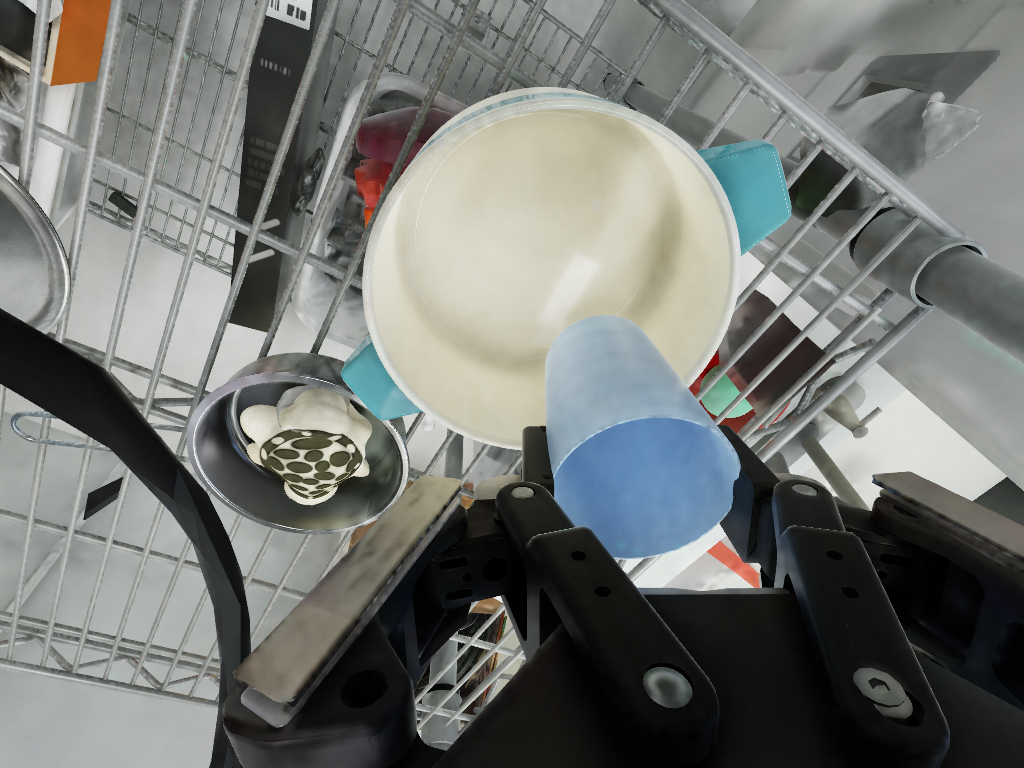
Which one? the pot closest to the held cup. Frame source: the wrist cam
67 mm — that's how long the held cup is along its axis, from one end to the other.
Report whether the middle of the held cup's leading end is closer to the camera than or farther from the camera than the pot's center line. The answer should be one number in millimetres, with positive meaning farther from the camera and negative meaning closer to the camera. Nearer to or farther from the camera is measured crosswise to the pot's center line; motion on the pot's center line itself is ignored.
25
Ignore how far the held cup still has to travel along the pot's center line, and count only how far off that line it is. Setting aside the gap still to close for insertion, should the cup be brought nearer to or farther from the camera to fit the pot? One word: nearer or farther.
nearer
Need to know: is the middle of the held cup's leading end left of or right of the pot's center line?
Right
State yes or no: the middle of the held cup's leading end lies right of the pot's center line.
Yes
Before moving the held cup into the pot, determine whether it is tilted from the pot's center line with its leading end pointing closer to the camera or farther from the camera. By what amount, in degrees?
Farther, 2 degrees
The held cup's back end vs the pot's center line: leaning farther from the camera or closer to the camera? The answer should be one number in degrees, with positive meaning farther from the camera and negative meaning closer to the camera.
-2
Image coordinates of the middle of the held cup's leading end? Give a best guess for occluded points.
(598, 362)
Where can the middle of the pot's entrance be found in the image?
(553, 308)
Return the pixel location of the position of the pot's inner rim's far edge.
(595, 438)
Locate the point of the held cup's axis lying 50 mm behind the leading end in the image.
(629, 453)
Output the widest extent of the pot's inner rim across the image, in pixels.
368 px
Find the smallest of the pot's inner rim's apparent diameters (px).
331 px
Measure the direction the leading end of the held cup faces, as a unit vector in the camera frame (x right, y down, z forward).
[-0.04, -0.54, 0.84]
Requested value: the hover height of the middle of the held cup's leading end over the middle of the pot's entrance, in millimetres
1 mm
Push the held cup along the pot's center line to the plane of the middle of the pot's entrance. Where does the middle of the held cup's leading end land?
(597, 360)
